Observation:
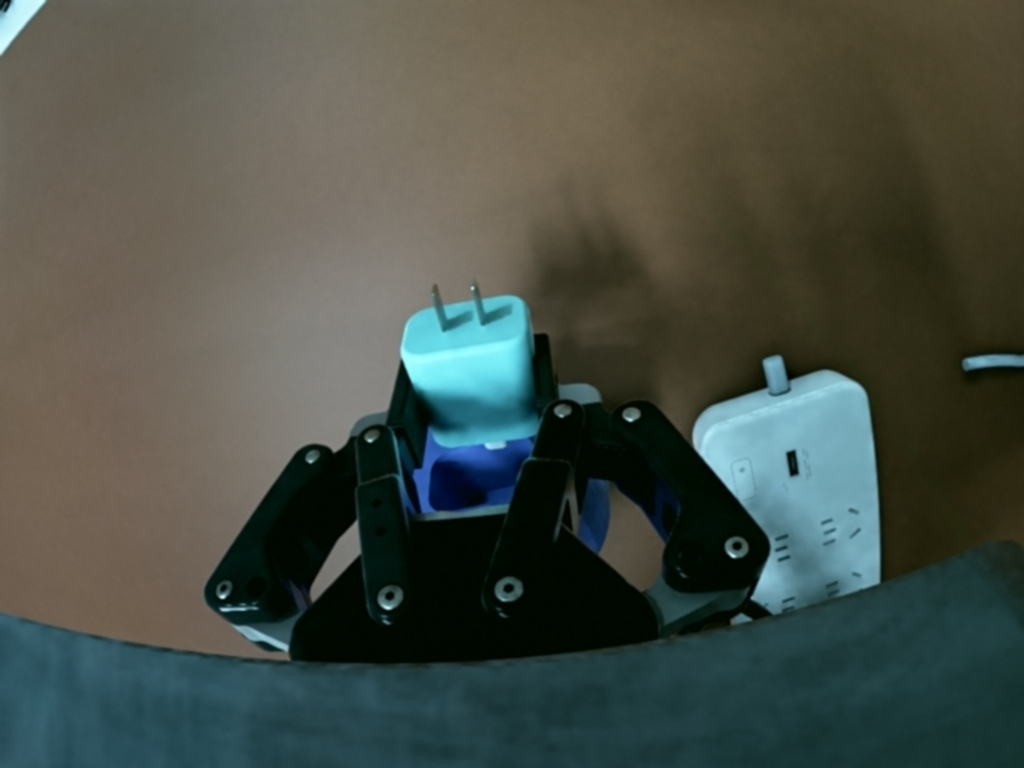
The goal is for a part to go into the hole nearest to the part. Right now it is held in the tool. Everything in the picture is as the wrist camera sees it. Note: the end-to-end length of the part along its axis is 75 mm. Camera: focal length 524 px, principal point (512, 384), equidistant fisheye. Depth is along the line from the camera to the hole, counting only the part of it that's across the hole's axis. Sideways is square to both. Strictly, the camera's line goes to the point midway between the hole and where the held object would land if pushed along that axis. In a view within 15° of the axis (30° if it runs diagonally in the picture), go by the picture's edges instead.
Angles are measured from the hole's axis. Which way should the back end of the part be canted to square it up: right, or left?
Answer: It should be canted left.

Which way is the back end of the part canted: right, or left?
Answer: It's canted right.

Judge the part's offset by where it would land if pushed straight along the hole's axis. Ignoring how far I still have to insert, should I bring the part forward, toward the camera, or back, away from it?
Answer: I should bring it forward.

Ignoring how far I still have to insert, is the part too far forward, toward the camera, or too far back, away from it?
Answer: It's too far back.

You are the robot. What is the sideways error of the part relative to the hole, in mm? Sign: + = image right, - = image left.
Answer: +11.8 mm

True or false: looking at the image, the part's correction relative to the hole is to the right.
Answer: False

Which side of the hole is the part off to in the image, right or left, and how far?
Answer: Right, 11.8 mm
